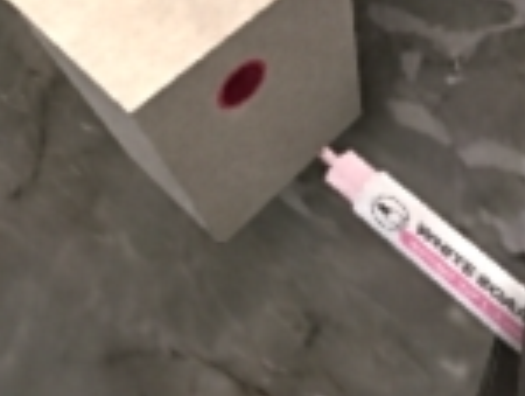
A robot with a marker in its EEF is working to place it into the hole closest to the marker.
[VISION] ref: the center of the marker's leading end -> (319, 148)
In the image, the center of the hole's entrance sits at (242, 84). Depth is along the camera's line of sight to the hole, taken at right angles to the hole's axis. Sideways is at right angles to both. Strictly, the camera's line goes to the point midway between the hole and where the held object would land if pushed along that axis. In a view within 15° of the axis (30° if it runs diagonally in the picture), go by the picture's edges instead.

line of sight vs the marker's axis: 69°
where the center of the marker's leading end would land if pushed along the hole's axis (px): (240, 81)
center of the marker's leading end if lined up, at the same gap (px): (320, 151)
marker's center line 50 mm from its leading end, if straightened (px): (503, 306)

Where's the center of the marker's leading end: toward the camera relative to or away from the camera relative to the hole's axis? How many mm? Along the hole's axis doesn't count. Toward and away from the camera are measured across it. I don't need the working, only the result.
toward, 2 mm

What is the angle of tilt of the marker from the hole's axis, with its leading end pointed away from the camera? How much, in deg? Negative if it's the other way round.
-1

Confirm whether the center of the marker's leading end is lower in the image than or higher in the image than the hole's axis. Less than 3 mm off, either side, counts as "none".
none
